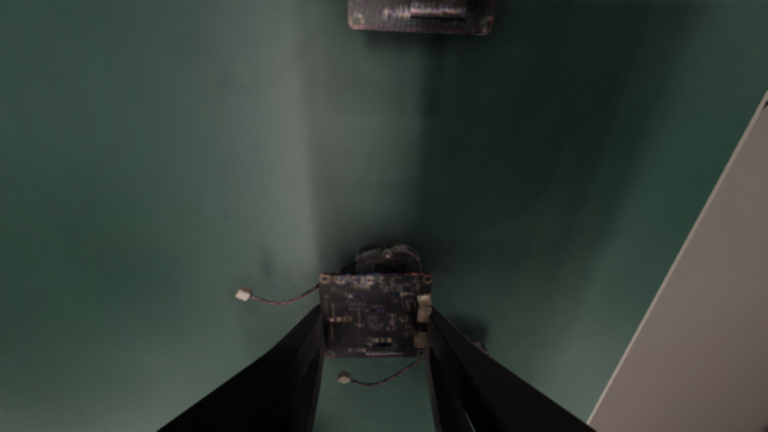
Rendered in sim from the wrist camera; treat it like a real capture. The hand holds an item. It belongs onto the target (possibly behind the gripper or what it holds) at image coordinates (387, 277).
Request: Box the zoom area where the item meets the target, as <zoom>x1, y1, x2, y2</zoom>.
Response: <zoom>280, 230, 470, 420</zoom>
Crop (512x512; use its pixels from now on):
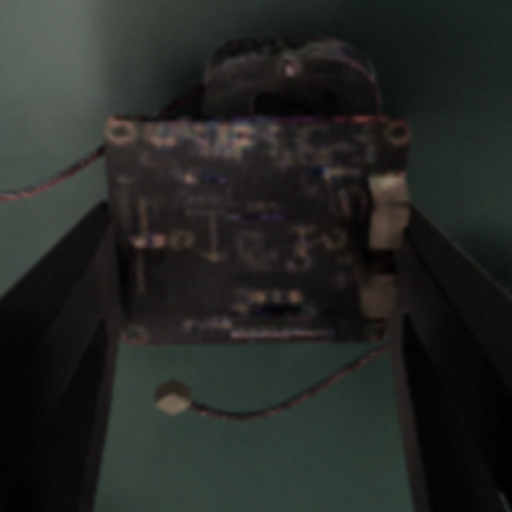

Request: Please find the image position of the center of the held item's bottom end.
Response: (255, 230)

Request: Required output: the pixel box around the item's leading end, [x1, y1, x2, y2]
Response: [105, 111, 409, 333]

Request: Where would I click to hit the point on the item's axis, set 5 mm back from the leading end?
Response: (255, 258)

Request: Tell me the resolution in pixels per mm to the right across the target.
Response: 6.9

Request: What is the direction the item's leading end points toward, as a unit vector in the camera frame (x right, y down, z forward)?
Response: [-0.04, -0.39, 0.92]

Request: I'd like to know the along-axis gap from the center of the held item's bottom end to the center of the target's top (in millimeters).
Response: 11.2 mm

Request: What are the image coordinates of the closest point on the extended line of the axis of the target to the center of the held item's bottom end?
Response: (292, 181)

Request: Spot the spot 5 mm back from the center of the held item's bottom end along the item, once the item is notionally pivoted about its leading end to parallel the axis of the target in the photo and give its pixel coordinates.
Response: (255, 259)

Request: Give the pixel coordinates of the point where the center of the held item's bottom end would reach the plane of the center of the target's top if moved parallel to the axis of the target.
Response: (255, 174)

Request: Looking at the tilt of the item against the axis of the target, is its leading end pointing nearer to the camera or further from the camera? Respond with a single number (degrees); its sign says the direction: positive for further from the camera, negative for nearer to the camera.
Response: 1.1

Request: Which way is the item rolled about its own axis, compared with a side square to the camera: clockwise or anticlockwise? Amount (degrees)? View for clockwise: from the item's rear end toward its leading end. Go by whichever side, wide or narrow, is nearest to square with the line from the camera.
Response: clockwise, 1.4°

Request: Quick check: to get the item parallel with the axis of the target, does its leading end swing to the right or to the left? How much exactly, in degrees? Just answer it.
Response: right, 0.5°

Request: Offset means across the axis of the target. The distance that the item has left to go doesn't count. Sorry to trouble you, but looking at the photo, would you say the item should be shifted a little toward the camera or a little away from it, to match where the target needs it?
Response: toward

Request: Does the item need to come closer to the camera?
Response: Yes.

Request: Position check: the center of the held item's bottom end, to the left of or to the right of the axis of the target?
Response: left
